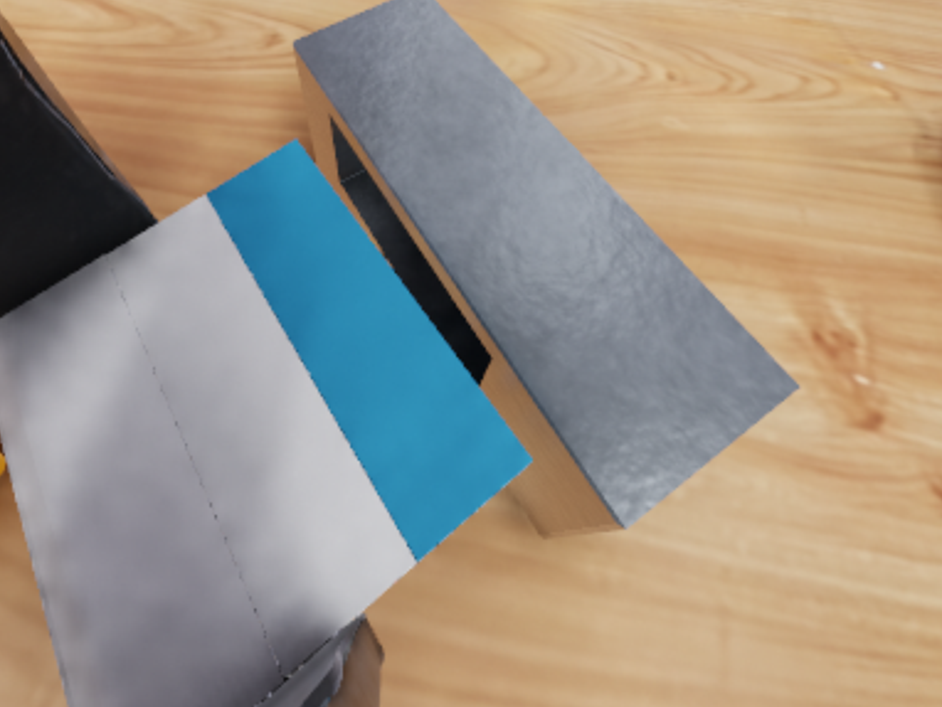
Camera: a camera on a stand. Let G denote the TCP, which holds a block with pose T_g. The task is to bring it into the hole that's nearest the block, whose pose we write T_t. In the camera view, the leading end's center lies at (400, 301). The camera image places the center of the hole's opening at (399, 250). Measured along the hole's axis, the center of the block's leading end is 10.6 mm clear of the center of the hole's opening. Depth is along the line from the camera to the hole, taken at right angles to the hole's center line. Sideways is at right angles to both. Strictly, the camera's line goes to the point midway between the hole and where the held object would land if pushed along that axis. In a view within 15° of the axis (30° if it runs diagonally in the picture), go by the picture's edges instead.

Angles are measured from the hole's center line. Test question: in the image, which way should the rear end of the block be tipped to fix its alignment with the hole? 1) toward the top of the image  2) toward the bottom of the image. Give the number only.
1

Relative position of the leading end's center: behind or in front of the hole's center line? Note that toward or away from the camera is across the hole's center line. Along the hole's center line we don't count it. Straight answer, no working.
in front

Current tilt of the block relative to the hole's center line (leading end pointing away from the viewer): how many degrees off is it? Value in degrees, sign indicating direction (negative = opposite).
-3
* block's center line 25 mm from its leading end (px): (281, 388)
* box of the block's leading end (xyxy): [295, 137, 533, 477]
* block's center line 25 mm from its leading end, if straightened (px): (274, 376)
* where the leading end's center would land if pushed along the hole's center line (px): (448, 272)
